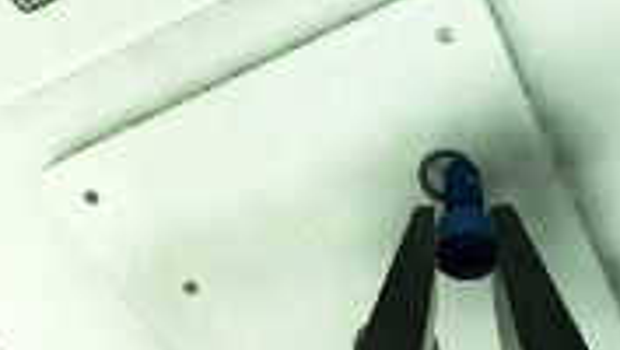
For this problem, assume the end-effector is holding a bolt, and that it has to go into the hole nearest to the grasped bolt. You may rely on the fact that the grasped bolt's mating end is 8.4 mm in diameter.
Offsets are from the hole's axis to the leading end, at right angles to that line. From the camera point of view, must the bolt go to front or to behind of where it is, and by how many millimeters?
To behind, 1.7 mm
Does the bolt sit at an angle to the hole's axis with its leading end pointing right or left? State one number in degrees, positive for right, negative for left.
-5
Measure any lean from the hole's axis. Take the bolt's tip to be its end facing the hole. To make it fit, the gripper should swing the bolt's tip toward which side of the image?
Right
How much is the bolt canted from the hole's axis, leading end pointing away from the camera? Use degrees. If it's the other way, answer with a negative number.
-13
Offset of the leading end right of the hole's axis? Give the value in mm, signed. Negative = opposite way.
3.2
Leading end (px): (461, 174)
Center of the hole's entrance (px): (446, 176)
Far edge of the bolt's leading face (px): (458, 189)
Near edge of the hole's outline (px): (448, 157)
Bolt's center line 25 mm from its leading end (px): (465, 244)
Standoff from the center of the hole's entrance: 2.0 mm
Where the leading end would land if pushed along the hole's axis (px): (461, 171)
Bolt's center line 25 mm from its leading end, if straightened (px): (456, 217)
